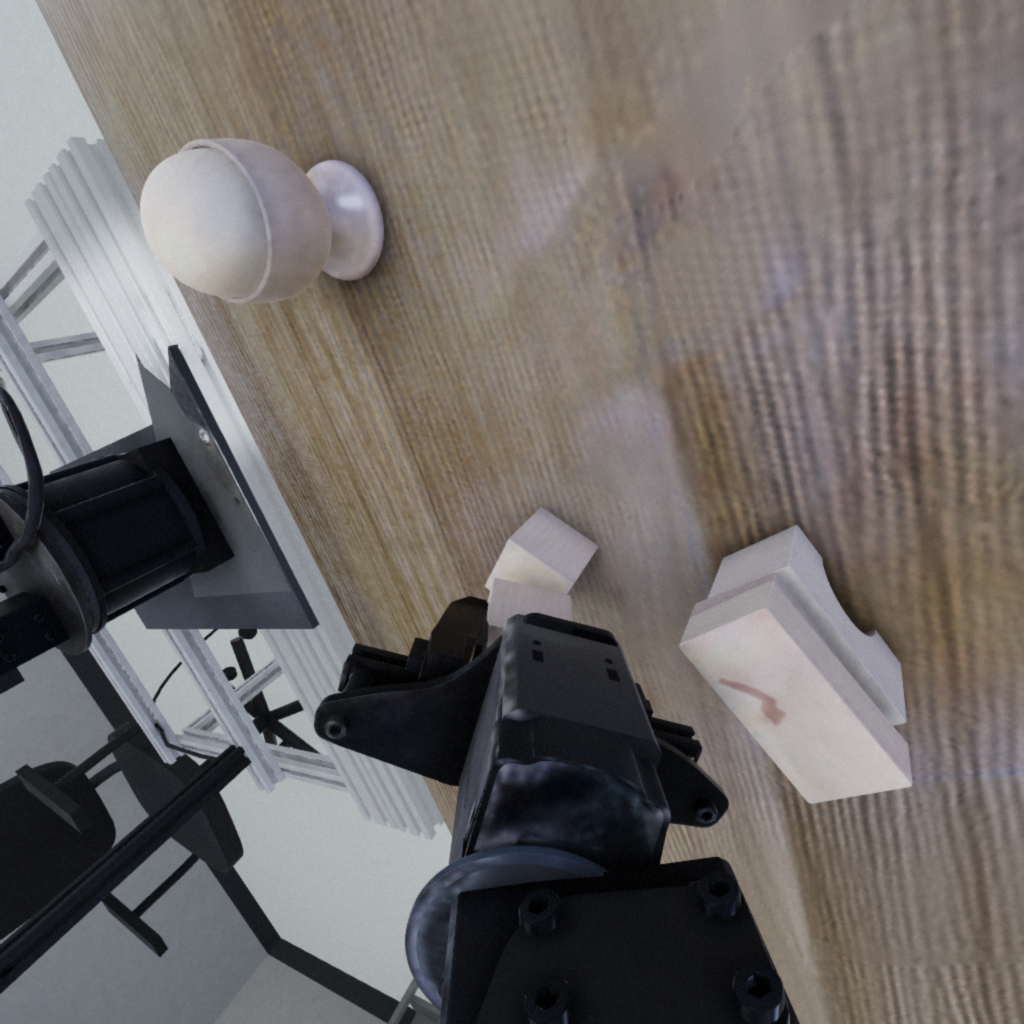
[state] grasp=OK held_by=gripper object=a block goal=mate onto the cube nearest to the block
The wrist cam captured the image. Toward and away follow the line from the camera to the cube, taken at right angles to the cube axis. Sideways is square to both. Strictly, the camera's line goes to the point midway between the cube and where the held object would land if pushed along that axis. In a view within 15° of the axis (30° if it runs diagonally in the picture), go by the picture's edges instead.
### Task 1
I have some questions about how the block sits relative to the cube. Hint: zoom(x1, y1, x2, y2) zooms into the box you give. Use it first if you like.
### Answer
zoom(450, 440, 670, 660)
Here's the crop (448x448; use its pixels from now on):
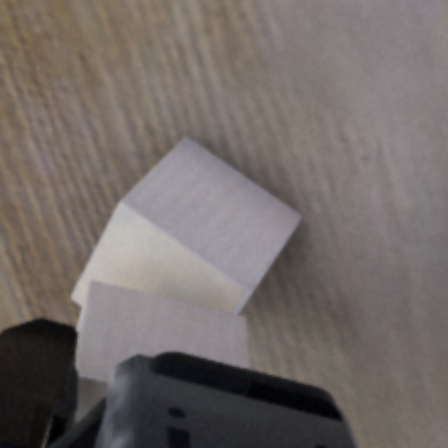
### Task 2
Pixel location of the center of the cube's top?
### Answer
(153, 295)
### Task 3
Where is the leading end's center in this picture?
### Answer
(148, 359)
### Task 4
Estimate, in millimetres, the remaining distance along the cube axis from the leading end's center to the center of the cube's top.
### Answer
14.8 mm
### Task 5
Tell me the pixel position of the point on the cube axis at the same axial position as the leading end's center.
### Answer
(117, 337)
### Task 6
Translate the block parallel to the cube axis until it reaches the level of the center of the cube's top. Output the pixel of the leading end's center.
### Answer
(183, 315)
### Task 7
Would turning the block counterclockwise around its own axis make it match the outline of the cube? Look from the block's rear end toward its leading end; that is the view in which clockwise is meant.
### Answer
no
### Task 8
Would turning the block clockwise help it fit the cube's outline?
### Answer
Yes.
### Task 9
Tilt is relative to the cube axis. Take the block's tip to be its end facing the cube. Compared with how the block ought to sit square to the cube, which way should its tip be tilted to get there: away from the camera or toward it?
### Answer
Toward it
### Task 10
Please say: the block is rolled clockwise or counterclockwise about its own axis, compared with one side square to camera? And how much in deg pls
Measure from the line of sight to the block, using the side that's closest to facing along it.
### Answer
clockwise, 11°
